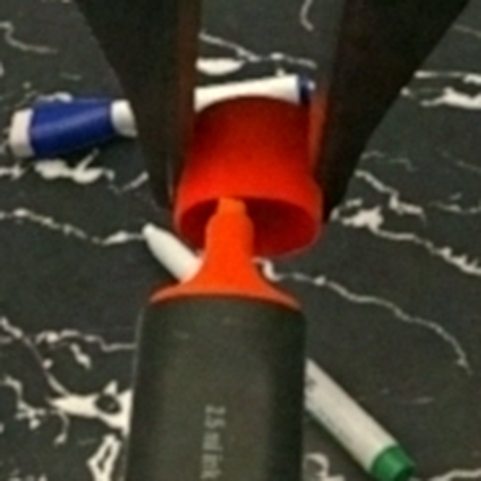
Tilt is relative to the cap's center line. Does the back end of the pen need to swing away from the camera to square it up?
No
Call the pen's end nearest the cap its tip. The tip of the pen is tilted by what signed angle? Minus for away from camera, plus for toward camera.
+4.6°
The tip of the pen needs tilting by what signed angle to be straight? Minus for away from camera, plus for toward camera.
-4.6°
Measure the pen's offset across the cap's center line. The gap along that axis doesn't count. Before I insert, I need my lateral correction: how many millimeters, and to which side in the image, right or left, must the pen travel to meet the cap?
3.1 mm, right
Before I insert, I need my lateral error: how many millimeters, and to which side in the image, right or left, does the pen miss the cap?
3.1 mm, left
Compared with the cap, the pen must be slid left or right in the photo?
Right
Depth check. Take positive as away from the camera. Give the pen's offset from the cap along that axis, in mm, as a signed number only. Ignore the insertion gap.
-10.1
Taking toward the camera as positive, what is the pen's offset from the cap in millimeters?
10.1 mm
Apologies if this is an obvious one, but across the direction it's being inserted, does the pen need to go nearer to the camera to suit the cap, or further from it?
further
